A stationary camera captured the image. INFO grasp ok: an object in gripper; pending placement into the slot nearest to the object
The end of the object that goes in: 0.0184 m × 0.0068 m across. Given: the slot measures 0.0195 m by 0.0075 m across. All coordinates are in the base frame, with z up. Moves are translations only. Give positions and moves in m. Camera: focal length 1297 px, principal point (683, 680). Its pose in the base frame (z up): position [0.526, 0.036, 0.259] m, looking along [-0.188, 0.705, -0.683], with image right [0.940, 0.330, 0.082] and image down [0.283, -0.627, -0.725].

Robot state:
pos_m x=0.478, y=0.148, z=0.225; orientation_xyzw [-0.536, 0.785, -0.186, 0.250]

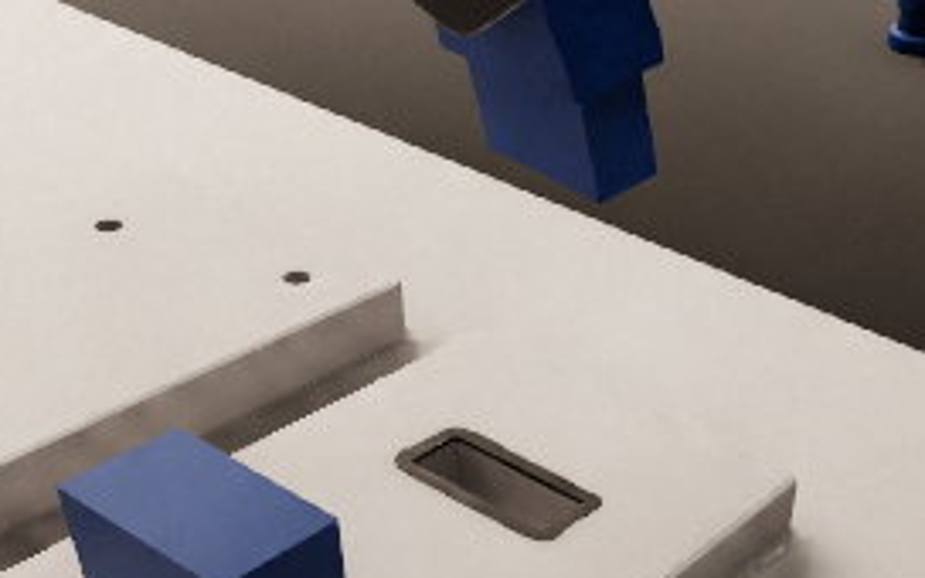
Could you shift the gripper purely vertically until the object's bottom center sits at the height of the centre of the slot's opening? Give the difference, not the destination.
x=0.000, y=0.000, z=-0.035
